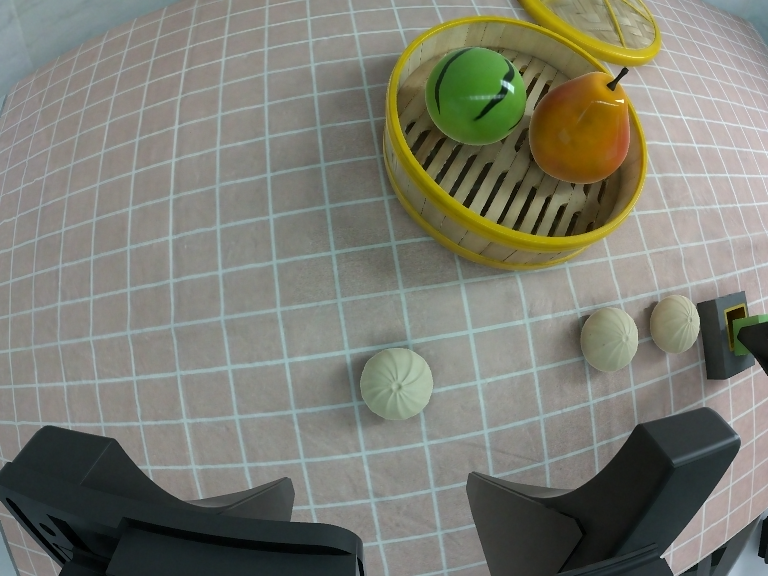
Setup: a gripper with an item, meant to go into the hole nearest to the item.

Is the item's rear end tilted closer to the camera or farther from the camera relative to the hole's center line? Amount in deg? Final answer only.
3.2° farther
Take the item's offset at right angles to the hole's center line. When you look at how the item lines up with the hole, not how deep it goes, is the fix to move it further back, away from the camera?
No
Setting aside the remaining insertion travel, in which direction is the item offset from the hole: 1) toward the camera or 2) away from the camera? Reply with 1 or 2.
2
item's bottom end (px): (741, 336)
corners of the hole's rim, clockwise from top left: (726, 312), (743, 306), (748, 340), (731, 348)
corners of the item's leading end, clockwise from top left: (732, 320), (748, 319), (750, 352), (734, 355)
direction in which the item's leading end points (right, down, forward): [-0.07, 0.18, 0.98]
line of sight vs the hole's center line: 53.5°
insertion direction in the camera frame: [-0.02, 0.17, 0.98]
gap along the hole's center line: 2.3 mm
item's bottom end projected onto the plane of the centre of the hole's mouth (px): (740, 337)
